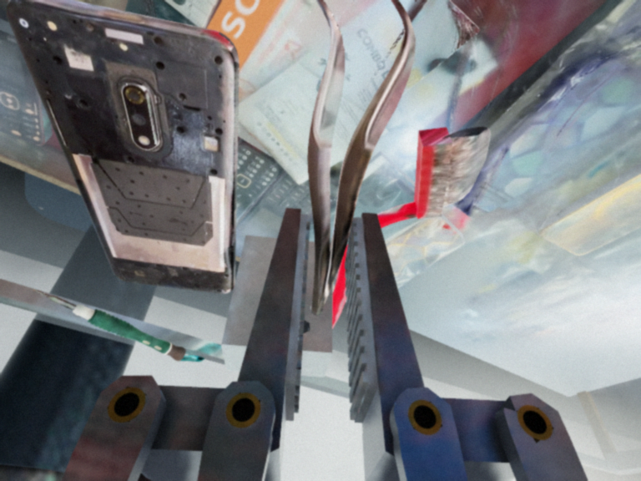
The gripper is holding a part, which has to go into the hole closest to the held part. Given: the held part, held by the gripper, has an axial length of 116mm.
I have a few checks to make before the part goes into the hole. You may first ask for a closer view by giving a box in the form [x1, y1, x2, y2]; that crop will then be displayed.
[250, 250, 370, 370]
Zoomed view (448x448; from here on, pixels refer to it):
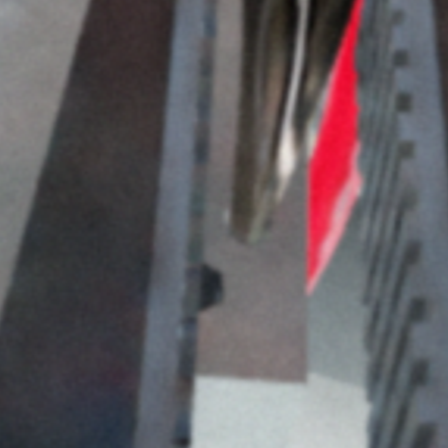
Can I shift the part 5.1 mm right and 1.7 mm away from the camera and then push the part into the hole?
Not yet. That move goes the wrong way. Move the part 5.1 mm left and 1.7 mm away from the camera. Then guide it straight in.
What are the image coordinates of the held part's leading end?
(248, 225)
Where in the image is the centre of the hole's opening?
(192, 286)
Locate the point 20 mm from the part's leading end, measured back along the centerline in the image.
(266, 125)
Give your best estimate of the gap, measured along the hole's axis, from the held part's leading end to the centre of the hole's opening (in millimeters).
19.8
